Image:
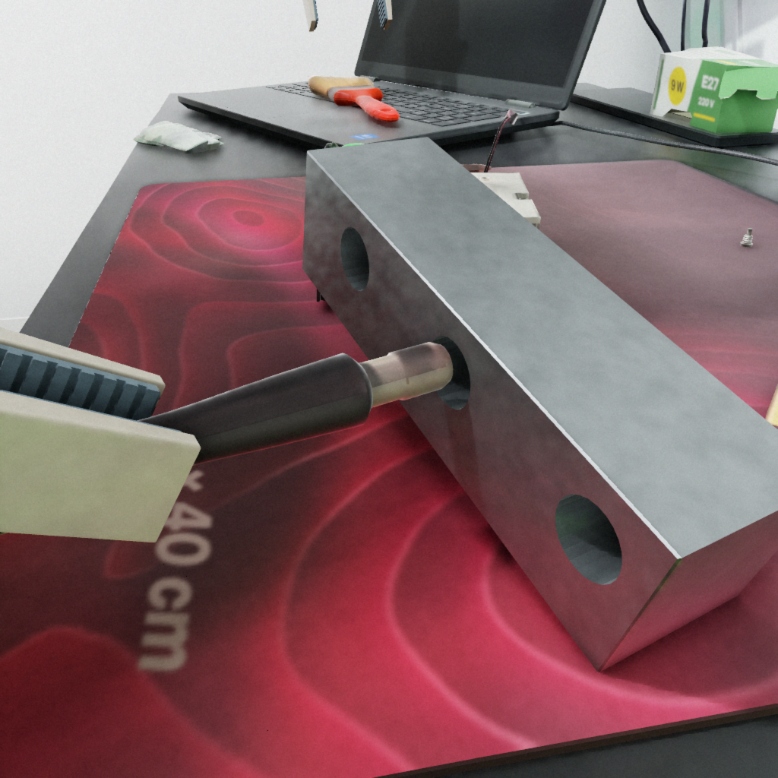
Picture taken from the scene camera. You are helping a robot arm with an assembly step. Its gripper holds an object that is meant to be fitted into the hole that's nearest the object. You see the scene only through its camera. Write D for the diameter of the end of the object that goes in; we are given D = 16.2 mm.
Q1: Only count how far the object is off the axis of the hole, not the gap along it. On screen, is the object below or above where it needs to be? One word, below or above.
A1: above
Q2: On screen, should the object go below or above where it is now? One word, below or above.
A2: below
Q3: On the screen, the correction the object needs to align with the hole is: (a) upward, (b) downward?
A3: (b) downward
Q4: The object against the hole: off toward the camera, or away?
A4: toward the camera
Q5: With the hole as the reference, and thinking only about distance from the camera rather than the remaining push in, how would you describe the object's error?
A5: Closer to the camera than the target
